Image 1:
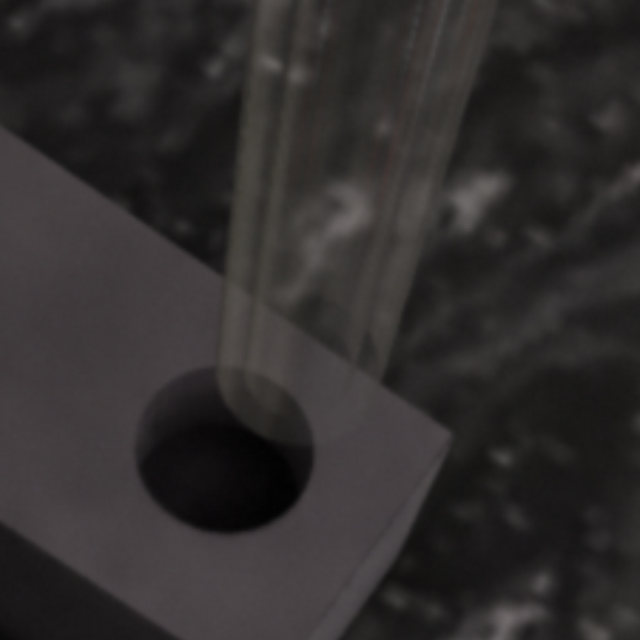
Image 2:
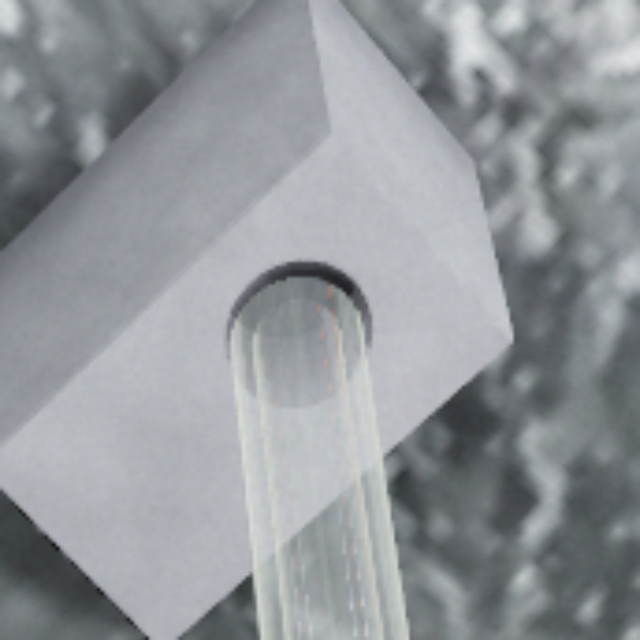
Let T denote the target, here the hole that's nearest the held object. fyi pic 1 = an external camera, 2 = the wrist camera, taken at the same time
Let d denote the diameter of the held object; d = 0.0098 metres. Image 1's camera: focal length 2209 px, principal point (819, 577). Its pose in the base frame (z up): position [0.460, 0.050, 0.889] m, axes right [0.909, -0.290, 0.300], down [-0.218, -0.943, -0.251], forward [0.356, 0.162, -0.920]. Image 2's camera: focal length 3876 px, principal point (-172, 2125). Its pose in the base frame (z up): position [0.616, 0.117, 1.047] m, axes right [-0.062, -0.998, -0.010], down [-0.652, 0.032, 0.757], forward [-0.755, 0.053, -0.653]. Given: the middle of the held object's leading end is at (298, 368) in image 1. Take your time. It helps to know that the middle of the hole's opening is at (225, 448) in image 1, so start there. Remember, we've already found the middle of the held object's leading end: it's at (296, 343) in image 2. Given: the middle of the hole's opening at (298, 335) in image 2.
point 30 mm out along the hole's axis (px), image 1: (255, 274)
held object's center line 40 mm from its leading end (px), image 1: (361, 60)
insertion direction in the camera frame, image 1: [-0.30, 0.25, 0.92]
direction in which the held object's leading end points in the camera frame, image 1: [-0.29, 0.26, 0.92]
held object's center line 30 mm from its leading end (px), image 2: (322, 548)
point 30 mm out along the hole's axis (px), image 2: (327, 527)
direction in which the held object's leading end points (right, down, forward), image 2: [0.02, -0.77, 0.64]
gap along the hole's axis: 10 mm
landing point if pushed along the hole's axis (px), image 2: (287, 280)
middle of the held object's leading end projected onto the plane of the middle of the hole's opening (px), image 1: (285, 421)
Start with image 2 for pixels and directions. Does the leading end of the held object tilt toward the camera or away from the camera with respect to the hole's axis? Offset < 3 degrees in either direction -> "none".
none
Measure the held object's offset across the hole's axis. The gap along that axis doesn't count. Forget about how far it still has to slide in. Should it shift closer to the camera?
No
